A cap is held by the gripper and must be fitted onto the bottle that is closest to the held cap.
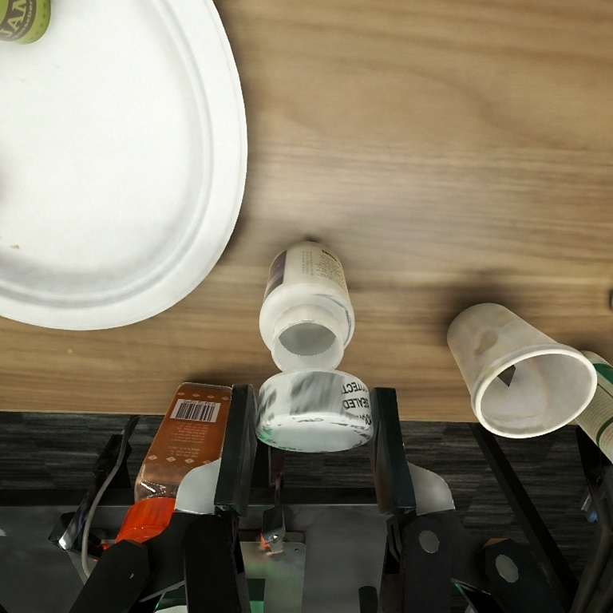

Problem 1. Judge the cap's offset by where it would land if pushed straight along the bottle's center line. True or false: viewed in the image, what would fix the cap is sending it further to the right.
False
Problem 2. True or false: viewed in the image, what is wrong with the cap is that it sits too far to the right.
True
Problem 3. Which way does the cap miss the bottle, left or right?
right
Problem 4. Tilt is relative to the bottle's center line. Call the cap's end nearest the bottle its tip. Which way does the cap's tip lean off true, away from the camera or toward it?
Toward
